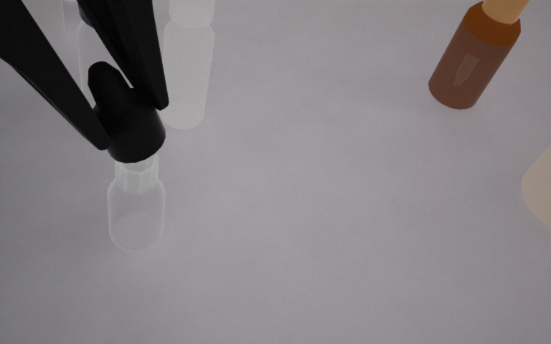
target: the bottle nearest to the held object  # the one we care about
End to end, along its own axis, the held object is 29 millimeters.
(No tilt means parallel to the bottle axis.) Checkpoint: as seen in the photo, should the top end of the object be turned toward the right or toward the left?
right
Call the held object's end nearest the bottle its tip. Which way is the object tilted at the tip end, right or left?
Right
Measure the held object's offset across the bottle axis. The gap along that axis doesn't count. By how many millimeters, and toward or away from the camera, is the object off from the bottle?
2 mm toward the camera.
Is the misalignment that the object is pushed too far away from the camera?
No
